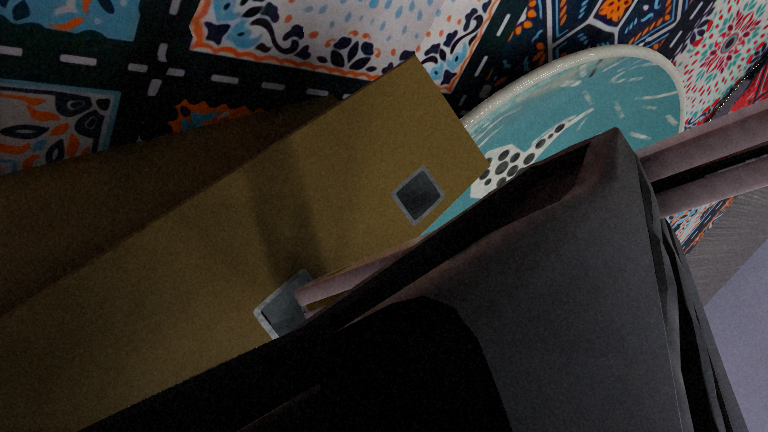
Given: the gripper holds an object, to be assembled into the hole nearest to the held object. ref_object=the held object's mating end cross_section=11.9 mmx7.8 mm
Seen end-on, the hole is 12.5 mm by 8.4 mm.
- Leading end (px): (312, 301)
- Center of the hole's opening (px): (293, 308)
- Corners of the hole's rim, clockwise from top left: (259, 310), (301, 273), (325, 306), (285, 344)
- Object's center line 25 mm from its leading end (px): (398, 271)
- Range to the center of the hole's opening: 12.6 cm
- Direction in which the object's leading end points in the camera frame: [-0.68, 0.31, 0.67]
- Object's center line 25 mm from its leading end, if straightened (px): (383, 274)
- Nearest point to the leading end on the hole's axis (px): (298, 306)
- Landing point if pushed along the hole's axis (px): (308, 303)
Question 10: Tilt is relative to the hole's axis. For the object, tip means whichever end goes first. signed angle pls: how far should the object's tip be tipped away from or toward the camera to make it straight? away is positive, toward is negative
+8.0°
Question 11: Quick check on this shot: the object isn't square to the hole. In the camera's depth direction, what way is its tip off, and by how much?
Toward the camera, 8.0°
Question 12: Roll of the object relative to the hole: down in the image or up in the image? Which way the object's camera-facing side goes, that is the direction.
Up
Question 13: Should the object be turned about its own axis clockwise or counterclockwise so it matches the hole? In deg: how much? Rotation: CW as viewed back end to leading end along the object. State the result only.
11.6° counterclockwise
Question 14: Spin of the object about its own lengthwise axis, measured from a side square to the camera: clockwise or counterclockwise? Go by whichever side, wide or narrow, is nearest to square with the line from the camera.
Counterclockwise
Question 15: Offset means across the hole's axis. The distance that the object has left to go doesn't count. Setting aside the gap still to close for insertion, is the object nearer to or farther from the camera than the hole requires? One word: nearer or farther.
farther
